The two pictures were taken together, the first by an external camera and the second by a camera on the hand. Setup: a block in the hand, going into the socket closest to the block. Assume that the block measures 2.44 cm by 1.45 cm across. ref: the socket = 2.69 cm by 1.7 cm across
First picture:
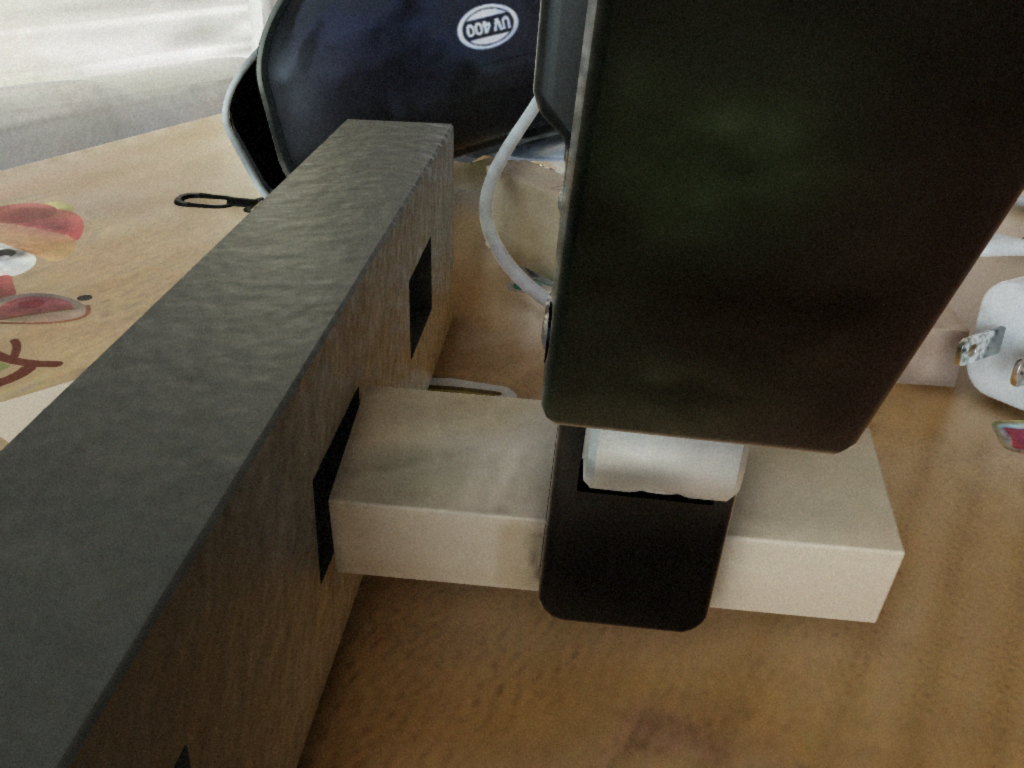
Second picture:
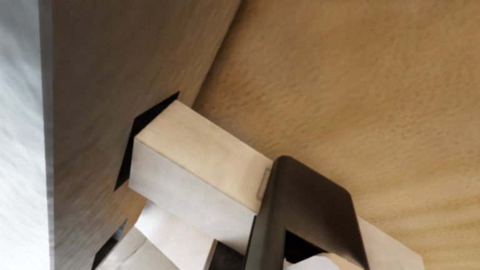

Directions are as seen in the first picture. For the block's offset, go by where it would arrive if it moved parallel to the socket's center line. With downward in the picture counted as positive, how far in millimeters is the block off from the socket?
-0.7 mm
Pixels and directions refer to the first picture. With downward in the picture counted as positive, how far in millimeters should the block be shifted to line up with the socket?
+0.7 mm
